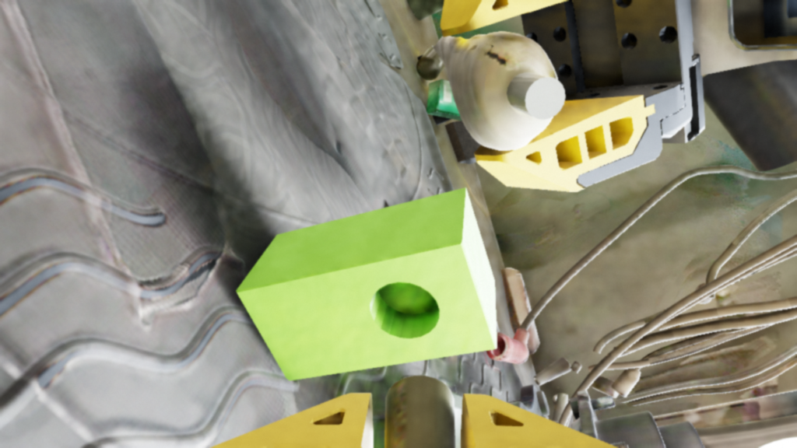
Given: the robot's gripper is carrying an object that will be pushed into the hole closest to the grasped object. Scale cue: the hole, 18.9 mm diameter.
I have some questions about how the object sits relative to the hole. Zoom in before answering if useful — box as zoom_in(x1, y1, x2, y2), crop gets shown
zoom_in(240, 138, 550, 448)
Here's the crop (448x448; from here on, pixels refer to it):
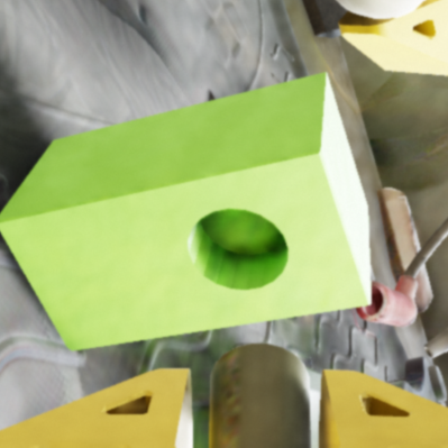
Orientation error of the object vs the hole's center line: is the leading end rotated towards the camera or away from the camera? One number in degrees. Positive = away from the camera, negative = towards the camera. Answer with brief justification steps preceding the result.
If it were straight, the object would be seen about 48° from end-on
It's seen about 46° from end-on
Its rear end leans 48 - 46 = 2° towards the camera, so its leading end points away from the camera
Answer: +2
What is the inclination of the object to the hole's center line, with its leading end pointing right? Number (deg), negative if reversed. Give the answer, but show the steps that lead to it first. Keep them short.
Leading end at [259, 378]
10 mm back along its center line: [259, 438]
If it were straight, that would be at [250, 439]
The difference has a component of 8.6 px right
At about 7.84 px/mm, that's 8.6 / 7.84 = 1.1 mm
Its rear end leans asin(1.1 / 10) = 6° that way, so its leading end points left
Answer: -6
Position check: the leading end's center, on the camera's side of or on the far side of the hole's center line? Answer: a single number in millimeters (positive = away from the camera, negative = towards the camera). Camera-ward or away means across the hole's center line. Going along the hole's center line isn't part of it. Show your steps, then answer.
Leading end at [259, 378], hole at [237, 250]
Gap along the axis ≈ 34.5 mm
Pushed straight in, it lands at [280, 230]
Its miss has a component of 27.7 px towards the camera
Scale that way ≈ 4.3 px/mm
Offset = 27.7 / 4.3 = 6.4 mm
Answer: -6.4
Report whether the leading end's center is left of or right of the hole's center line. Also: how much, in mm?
right, 7.1 mm
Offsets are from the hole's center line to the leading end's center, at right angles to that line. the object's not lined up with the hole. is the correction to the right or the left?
to the left
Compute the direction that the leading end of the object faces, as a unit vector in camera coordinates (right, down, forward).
[0.03, -0.44, 0.89]
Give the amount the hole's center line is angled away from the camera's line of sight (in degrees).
39°
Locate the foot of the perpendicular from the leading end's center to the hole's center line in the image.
[204, 399]
